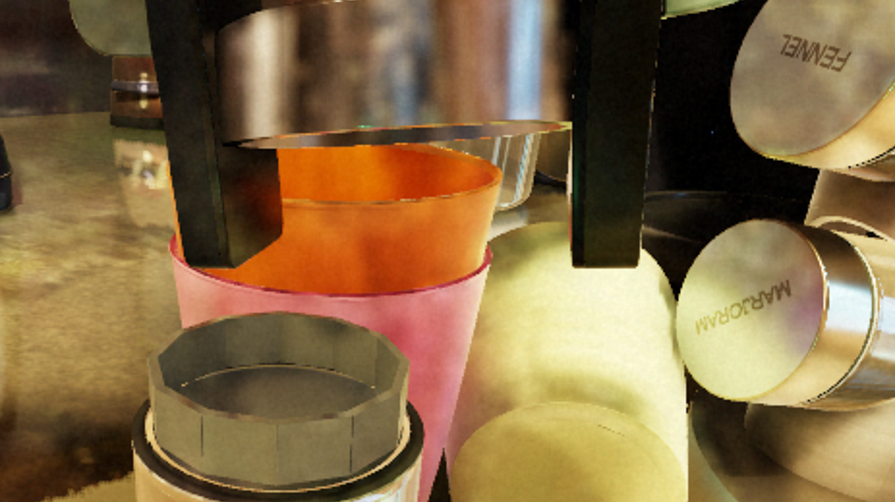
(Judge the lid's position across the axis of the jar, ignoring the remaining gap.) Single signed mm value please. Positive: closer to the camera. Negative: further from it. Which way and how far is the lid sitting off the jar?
2.6
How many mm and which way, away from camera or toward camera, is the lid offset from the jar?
2.6 mm toward the camera.
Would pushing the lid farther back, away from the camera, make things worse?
No
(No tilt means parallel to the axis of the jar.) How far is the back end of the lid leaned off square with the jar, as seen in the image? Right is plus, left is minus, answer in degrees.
-5°
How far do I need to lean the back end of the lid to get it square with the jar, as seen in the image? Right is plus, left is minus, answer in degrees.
5°
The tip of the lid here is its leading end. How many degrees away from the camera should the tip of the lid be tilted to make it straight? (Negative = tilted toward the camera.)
12°
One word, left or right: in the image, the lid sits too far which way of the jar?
right
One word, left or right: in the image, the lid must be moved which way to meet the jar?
left
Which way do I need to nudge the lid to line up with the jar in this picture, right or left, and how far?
Left, 14.5 mm
